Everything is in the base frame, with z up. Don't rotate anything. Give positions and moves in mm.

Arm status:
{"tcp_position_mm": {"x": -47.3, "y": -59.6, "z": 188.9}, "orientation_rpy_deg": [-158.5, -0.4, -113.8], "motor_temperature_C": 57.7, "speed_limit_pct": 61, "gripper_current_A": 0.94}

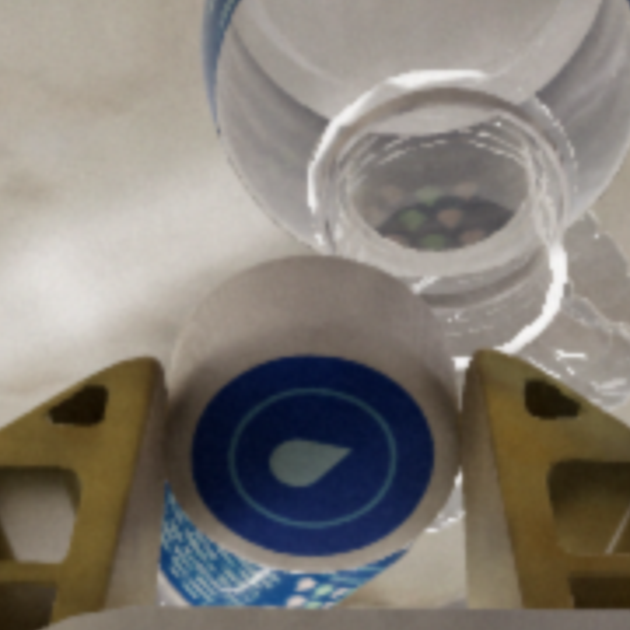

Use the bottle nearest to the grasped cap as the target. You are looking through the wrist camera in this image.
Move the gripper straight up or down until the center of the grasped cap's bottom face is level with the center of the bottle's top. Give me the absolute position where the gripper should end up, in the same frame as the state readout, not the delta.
{"x": -47.3, "y": -59.6, "z": 177.2}
